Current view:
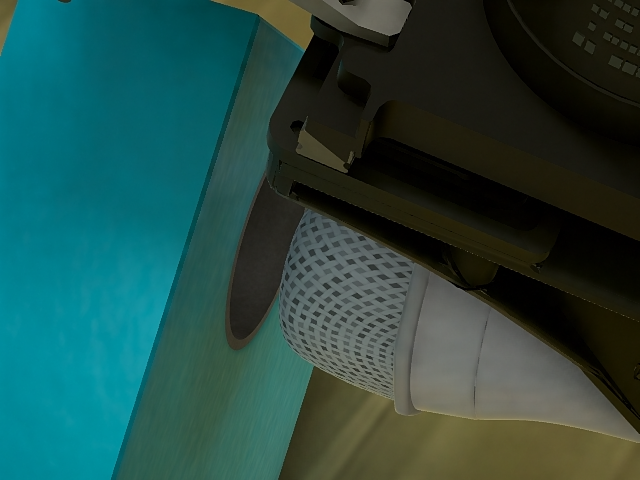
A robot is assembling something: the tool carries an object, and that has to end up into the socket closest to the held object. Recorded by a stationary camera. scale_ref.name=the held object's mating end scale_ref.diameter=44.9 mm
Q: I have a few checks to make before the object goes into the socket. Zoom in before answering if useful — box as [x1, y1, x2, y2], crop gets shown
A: [120, 80, 500, 460]
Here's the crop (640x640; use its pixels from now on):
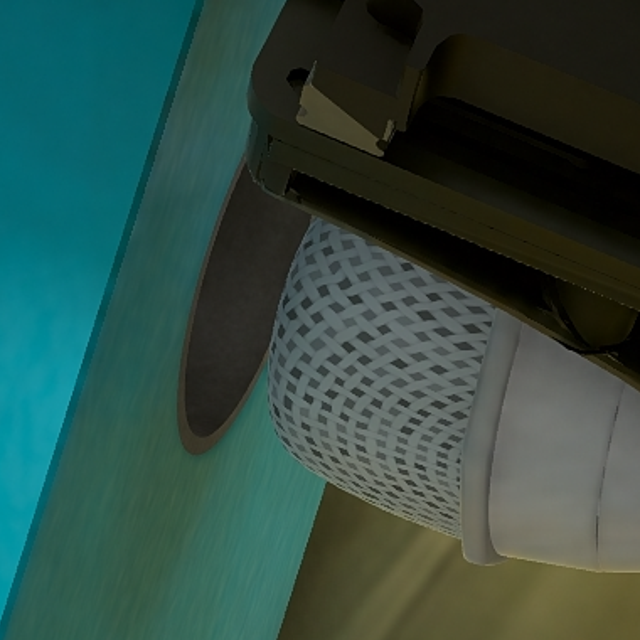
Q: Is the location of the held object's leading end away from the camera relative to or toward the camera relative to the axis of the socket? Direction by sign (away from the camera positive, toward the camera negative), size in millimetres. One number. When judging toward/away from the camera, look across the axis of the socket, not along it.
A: -4
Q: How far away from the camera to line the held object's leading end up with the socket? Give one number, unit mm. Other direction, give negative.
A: 4
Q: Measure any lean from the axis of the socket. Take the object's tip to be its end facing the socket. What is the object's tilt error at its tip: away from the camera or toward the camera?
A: The tip is off by 4° away from the camera.
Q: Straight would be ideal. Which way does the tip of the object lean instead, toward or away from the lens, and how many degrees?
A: Away from the lens, 4°
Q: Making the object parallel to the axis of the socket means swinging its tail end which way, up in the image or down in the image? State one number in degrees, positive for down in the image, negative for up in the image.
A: 2
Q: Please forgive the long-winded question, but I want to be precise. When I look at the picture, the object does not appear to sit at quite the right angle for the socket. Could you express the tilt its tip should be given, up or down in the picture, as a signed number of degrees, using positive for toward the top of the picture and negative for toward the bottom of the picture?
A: +2°
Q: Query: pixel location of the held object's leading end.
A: [302, 308]
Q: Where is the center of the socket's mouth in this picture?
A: [256, 261]
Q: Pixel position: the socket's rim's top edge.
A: [311, 86]
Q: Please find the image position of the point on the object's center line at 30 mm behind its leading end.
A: [523, 368]
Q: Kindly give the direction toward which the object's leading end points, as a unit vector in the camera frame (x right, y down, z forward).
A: [-0.93, -0.25, 0.28]
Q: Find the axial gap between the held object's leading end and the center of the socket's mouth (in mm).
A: 8 mm
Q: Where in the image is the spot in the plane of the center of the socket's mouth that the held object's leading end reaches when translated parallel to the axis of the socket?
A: [240, 288]
